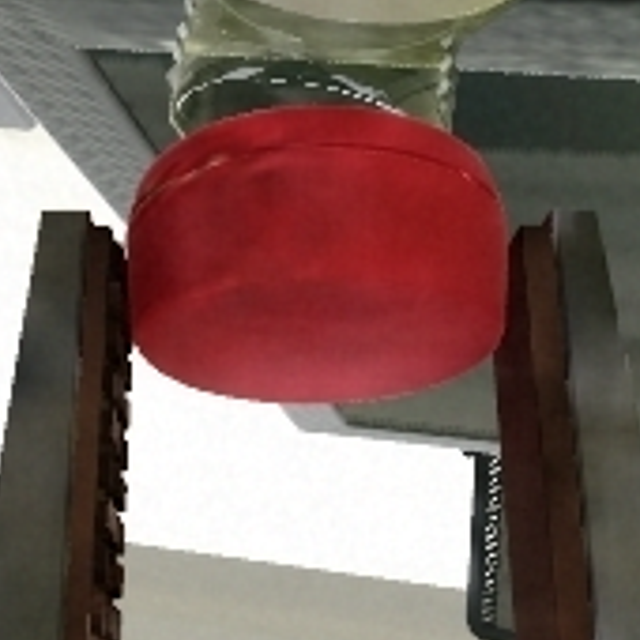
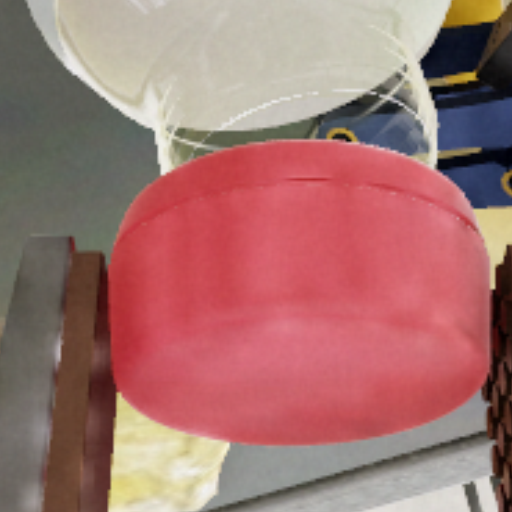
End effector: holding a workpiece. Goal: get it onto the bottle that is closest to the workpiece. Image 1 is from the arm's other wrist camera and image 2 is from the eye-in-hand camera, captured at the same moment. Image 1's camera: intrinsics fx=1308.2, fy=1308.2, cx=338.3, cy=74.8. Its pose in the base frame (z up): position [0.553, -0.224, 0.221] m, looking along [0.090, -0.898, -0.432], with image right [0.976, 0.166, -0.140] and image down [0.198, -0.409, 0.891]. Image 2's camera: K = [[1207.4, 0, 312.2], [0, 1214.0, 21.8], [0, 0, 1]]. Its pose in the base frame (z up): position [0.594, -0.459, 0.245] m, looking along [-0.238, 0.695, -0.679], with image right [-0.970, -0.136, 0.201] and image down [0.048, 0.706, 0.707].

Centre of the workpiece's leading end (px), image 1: [315, 188]
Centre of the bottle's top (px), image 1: [303, 138]
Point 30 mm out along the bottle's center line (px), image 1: [257, 416]
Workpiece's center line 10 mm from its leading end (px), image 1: [318, 275]
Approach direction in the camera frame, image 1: [0.14, -0.89, 0.43]
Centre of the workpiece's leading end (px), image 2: [298, 224]
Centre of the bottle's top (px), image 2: [307, 179]
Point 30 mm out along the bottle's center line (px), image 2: [371, 435]
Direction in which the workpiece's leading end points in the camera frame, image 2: [-0.03, -0.80, 0.60]
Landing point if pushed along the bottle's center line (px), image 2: [288, 183]
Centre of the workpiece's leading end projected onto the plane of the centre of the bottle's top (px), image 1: [323, 141]

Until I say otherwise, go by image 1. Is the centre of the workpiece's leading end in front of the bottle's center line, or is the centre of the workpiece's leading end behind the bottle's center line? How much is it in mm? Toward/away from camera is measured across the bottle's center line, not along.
0 mm

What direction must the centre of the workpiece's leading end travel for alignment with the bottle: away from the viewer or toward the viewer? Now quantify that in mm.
0 mm

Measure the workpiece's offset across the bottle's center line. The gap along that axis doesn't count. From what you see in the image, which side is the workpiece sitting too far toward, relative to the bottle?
The right

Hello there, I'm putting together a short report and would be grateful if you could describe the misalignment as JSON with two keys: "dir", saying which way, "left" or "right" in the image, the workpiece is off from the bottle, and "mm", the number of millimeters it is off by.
{"dir": "right", "mm": 2}

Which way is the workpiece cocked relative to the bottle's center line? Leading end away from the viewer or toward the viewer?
Away

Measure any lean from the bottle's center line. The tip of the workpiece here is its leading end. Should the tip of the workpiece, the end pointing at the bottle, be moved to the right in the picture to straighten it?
Yes

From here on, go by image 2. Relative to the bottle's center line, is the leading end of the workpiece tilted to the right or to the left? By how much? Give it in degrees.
10.5° right
